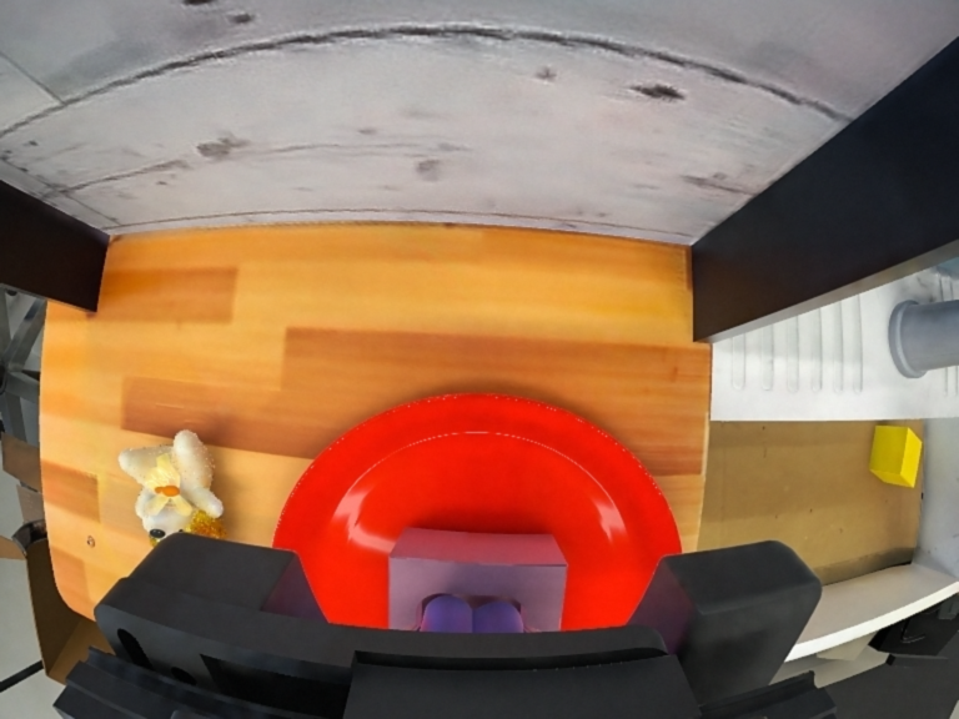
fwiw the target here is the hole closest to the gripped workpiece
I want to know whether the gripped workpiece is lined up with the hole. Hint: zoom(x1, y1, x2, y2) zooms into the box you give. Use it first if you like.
zoom(400, 529, 590, 719)
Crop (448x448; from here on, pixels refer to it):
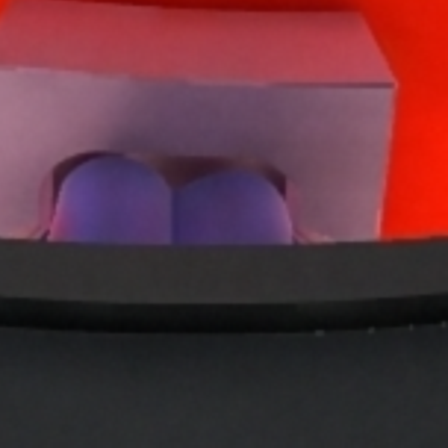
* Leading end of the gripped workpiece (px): (165, 261)
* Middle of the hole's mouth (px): (165, 263)
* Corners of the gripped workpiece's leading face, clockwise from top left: (66, 147), (294, 174), (259, 362), (41, 337)
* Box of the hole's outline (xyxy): [36, 145, 305, 363]
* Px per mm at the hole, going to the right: 6.3
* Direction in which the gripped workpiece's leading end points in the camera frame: [-0.02, 0.17, 0.99]
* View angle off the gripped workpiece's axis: 25.8°
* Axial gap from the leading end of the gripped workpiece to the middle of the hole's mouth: 2.8 mm
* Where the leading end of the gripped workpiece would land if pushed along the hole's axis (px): (165, 253)
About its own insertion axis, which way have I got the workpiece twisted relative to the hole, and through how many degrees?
Clockwise, through 5.0 degrees.
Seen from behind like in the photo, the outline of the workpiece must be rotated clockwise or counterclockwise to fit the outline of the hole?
counterclockwise
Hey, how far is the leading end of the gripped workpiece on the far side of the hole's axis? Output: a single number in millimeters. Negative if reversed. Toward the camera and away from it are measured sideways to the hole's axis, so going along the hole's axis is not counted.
-2.1
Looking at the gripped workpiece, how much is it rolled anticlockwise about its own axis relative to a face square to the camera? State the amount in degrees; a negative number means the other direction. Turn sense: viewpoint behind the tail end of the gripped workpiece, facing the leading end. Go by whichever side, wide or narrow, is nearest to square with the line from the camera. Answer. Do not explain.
-7.8
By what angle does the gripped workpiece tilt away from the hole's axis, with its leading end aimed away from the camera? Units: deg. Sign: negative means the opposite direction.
+5.8
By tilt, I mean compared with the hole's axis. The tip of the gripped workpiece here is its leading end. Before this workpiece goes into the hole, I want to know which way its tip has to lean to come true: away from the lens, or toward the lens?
Toward the lens
